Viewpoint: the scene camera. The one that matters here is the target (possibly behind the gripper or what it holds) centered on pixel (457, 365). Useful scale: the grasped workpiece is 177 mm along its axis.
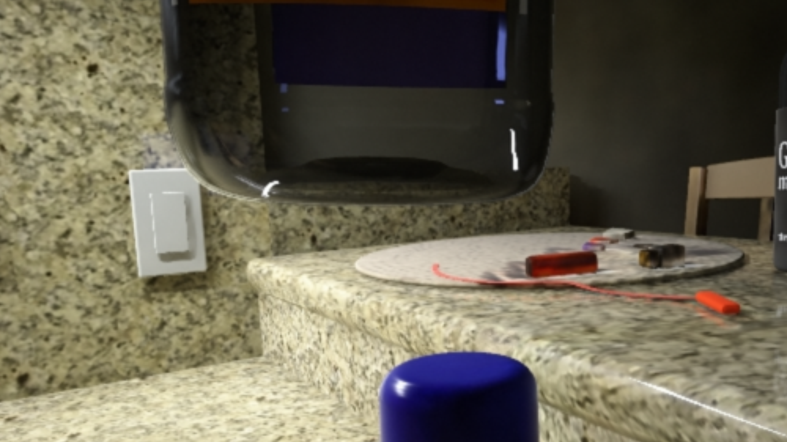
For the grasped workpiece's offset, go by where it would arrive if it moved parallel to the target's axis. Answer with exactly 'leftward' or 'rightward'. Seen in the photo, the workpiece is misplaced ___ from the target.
leftward
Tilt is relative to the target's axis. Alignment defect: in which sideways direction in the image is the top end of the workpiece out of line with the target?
Right
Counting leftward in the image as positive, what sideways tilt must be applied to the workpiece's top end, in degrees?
2°
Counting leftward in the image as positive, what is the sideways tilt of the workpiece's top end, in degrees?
-2°
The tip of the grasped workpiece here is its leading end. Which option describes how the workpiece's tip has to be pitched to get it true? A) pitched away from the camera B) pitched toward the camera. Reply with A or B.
B
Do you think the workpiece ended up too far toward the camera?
Yes
